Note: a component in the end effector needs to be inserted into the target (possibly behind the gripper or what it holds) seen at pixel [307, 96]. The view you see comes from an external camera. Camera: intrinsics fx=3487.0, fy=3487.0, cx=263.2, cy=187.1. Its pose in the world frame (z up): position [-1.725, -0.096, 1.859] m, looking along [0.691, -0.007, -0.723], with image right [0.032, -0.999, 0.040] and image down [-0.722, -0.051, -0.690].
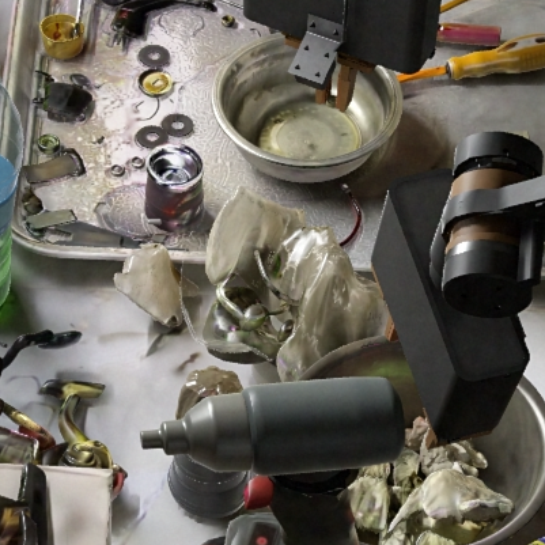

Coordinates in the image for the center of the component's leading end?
(332, 103)
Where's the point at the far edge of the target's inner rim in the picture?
(311, 34)
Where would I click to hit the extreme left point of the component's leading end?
(326, 103)
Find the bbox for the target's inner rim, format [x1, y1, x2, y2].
[219, 34, 394, 159]
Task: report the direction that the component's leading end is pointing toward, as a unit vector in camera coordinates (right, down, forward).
[-0.04, 0.71, 0.70]
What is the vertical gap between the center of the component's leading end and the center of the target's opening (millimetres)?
3 mm
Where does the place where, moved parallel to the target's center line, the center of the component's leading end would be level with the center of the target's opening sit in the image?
(332, 106)
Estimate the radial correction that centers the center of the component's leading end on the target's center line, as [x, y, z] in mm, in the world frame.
[9.3, 18.9, 0.0]
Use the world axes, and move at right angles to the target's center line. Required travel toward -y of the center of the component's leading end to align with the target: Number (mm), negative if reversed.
-19
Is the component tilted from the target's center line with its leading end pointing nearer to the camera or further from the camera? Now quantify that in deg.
Can't tell exactly from this view: probably between 5 degrees nearer and 28 degrees further. I'd look again from closer, or from another side.
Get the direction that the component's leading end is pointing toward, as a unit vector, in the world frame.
[-0.03, 0.00, -1.00]
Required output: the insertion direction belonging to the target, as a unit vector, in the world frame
[0.00, 0.00, -1.00]
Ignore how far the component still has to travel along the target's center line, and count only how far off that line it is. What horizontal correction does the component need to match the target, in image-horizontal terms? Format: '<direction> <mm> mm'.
left 19 mm
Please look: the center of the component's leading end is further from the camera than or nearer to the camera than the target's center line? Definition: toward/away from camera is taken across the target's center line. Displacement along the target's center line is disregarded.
nearer
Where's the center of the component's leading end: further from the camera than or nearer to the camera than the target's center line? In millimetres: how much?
nearer, 9 mm
